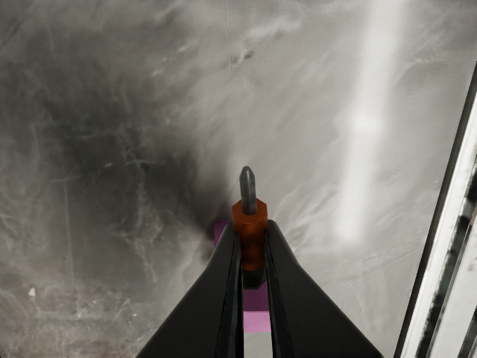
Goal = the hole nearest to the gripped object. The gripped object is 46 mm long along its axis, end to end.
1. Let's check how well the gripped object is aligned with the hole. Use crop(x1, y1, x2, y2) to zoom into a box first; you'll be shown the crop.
crop(160, 178, 340, 358)
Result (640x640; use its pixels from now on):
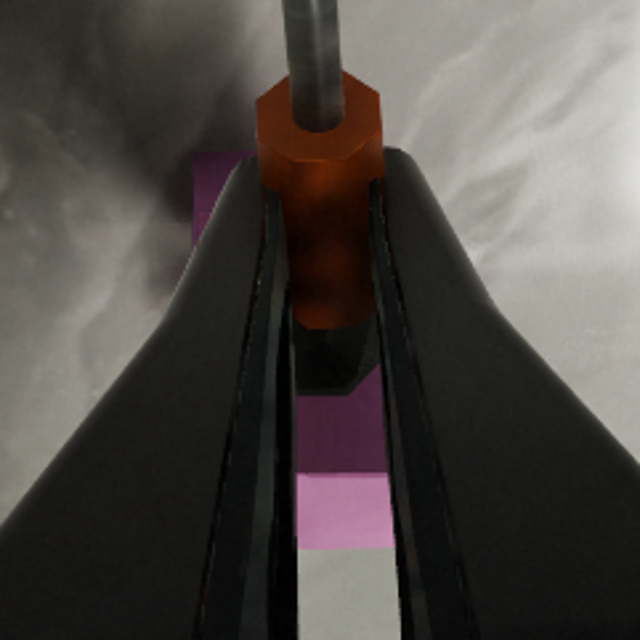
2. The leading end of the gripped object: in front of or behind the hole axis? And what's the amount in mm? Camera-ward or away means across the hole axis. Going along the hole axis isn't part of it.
In front, 2 mm
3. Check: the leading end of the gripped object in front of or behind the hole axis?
In front
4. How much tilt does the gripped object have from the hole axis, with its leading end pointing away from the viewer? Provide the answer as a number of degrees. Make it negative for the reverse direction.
-13
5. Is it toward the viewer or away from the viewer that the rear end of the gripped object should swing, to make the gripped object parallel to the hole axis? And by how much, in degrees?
Toward, 13 degrees
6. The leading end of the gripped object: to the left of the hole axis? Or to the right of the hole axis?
Right
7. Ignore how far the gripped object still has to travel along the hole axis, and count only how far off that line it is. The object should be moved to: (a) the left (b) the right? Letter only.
a
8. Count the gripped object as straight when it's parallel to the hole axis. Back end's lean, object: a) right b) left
b
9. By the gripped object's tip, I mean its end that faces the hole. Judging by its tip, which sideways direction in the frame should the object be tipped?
Left
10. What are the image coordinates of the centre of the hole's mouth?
(316, 330)
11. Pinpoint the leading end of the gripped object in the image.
(331, 283)
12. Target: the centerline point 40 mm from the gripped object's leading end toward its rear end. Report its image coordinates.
(310, 11)
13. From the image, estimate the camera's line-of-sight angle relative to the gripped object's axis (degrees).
37 degrees
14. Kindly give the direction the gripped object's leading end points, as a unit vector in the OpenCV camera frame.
[0.07, 0.72, 0.69]
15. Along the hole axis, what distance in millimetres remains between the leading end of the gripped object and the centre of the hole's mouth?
20 mm
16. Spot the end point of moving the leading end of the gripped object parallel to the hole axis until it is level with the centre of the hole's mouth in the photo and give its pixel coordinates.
(318, 350)
